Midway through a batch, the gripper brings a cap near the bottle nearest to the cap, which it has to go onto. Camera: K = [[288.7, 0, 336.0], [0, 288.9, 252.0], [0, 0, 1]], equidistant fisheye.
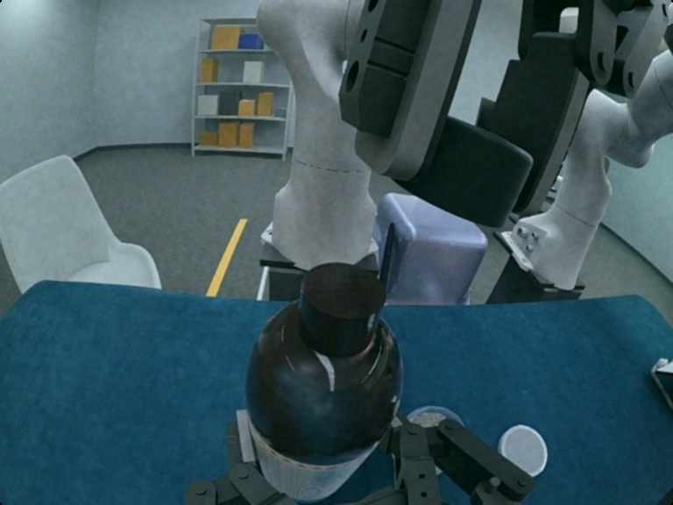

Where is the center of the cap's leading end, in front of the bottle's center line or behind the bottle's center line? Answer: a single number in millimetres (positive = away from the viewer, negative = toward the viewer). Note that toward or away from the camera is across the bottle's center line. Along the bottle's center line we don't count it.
-0.6

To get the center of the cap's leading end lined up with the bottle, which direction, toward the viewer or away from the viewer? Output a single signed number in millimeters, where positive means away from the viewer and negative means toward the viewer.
0.6

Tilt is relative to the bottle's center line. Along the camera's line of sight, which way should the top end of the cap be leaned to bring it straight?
Toward the camera

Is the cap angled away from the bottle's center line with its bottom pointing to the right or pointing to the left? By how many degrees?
left, 6°

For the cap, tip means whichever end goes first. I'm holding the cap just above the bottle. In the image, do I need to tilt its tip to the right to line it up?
Yes

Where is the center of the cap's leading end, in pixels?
[447, 195]

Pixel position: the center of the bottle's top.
[344, 287]

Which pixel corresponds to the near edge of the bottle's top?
[331, 315]

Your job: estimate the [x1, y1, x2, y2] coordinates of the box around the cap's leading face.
[387, 170, 503, 228]

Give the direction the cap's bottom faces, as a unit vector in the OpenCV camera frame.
[-0.26, 0.83, 0.50]

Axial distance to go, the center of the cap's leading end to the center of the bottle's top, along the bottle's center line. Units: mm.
32.7 mm

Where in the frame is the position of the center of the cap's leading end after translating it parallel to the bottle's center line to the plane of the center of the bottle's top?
[407, 307]
